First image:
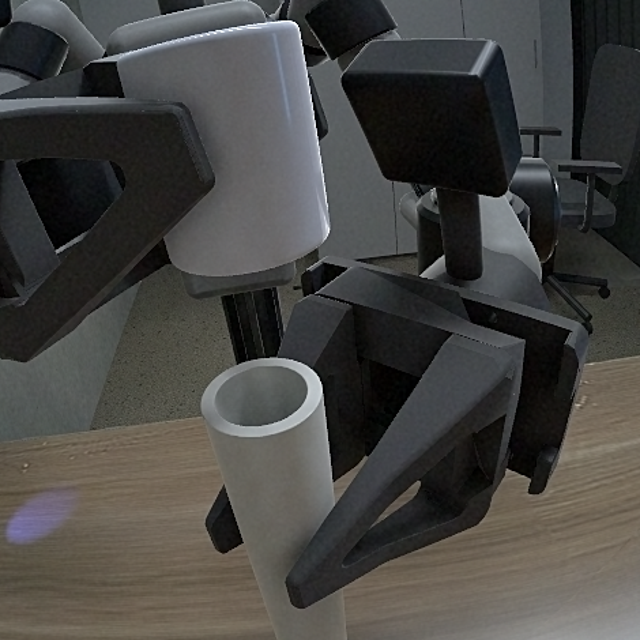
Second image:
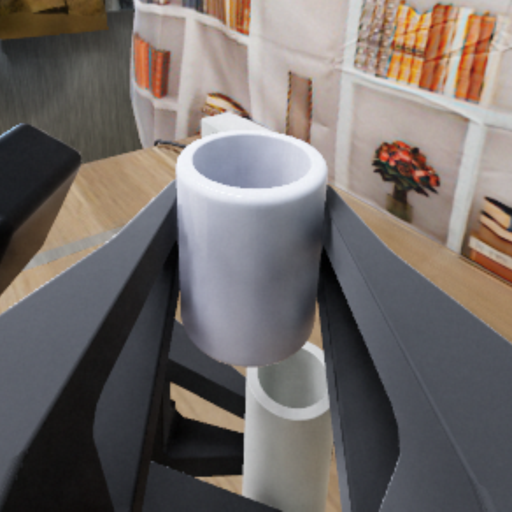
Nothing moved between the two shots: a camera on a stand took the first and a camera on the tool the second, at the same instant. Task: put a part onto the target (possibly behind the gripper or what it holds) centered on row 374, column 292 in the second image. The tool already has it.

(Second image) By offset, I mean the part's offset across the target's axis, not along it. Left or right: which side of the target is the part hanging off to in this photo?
left

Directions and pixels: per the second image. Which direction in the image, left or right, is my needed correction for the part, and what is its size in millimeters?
Right, 12.7 mm

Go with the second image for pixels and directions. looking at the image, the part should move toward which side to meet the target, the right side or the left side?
the right side

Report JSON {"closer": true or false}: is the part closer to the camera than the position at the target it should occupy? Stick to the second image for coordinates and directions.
{"closer": true}
